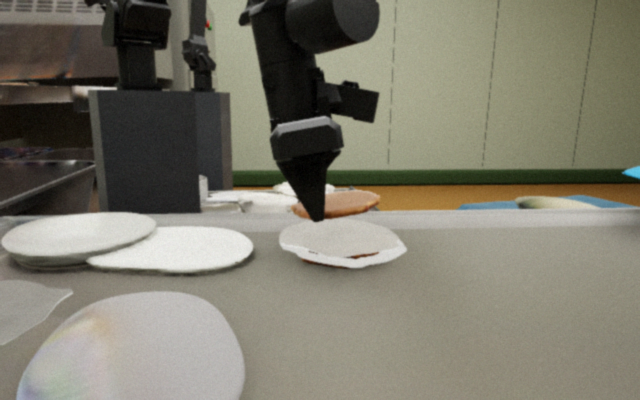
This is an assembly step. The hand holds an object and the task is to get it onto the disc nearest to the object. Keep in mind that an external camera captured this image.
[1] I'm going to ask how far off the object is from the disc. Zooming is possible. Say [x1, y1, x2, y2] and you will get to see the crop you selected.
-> [230, 90, 490, 350]
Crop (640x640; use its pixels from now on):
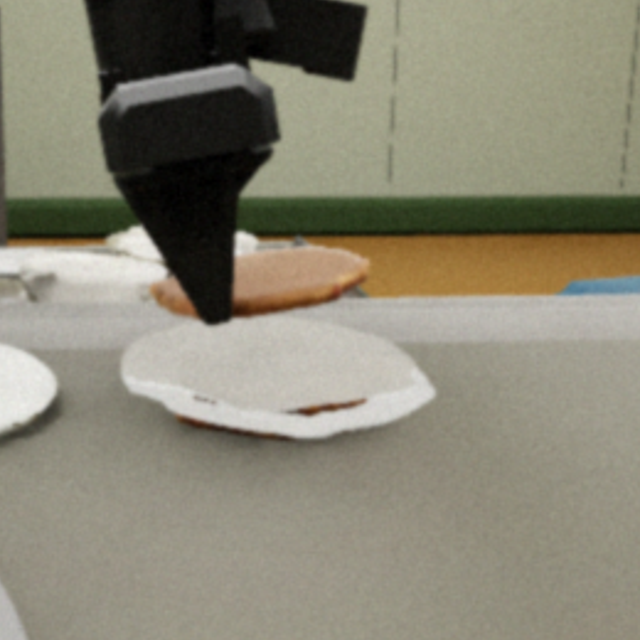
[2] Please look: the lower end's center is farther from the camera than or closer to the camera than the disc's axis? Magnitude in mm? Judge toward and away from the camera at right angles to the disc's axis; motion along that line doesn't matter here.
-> Hard to tell from this view: probably between 6.0 mm closer and 9.0 mm farther. A closer look or another angle would help.
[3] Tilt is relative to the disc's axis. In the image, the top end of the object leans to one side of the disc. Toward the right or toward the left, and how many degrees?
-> Toward the left, 10°
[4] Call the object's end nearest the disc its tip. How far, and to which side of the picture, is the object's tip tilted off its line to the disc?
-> 10° to the right
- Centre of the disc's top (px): (268, 355)
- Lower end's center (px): (258, 288)
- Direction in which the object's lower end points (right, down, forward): [0.16, 0.96, 0.23]
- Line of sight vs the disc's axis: 72 deg
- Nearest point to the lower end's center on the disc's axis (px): (270, 292)
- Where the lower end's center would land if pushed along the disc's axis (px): (257, 351)
